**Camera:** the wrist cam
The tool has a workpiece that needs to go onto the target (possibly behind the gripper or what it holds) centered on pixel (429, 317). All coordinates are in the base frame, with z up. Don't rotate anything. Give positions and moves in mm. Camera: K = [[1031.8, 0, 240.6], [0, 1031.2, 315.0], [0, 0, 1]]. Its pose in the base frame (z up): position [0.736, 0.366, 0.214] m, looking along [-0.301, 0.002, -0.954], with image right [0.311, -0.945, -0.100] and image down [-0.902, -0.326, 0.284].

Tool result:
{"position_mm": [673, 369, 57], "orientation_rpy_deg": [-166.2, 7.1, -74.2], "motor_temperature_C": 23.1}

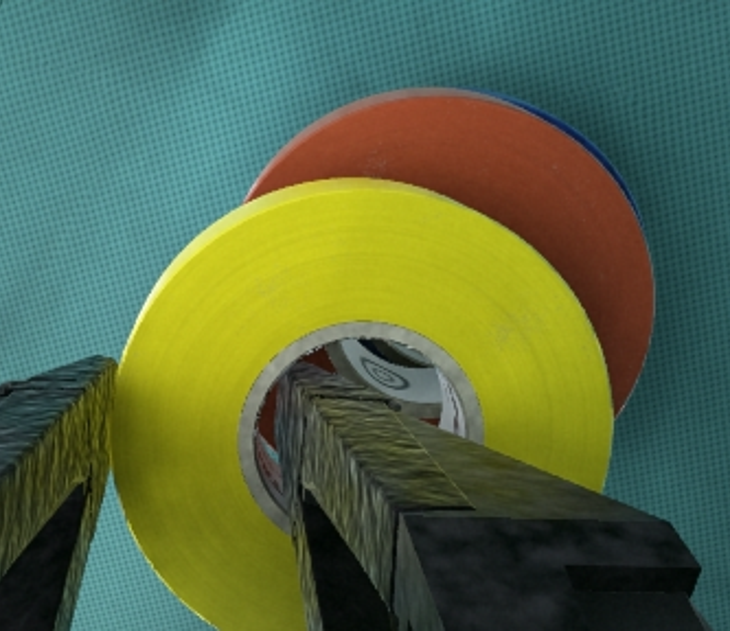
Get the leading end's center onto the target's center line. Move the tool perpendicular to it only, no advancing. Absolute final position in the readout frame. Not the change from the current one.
[690, 360, 57]
